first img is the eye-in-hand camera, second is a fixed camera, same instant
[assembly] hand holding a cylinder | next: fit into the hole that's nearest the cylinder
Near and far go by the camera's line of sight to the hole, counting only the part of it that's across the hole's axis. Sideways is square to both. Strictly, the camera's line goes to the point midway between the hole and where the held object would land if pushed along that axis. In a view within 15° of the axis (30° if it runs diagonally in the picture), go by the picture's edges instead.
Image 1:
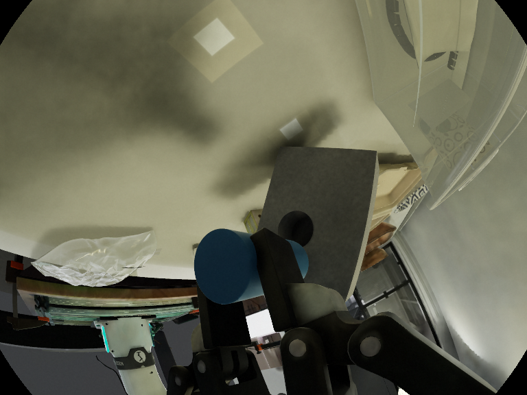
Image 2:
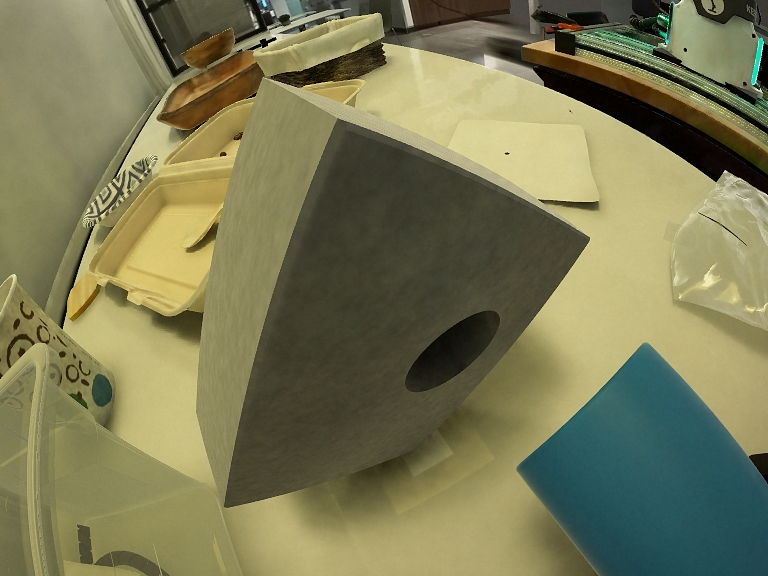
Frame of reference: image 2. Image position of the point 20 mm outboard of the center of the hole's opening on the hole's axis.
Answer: (504, 414)
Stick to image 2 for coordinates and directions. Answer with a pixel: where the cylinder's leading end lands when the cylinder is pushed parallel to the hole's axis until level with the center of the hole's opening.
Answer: (467, 284)
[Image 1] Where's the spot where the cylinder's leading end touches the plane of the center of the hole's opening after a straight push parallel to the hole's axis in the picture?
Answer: (304, 263)
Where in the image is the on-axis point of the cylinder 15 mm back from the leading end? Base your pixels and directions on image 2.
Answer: (640, 474)
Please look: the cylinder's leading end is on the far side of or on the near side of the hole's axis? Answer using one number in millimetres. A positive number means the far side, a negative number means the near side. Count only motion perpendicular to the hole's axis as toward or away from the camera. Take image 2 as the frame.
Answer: -23.9
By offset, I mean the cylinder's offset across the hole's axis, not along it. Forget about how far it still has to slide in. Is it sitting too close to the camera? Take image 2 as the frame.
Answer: Yes
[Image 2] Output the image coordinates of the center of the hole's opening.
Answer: (455, 354)
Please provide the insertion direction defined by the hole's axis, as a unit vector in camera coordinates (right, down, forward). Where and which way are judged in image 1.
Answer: [0.53, 0.27, 0.80]
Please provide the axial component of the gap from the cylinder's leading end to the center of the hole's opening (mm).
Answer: 31.2 mm
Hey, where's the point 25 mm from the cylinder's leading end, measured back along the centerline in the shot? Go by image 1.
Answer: (265, 264)
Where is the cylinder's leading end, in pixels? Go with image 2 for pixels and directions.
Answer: (583, 408)
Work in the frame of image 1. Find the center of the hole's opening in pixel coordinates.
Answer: (294, 229)
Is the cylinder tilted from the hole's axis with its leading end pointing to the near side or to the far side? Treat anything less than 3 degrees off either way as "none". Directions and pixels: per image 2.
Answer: none
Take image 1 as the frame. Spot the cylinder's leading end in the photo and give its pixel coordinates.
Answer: (286, 263)
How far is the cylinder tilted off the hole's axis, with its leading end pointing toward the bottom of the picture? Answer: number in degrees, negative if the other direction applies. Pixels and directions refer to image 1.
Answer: -1
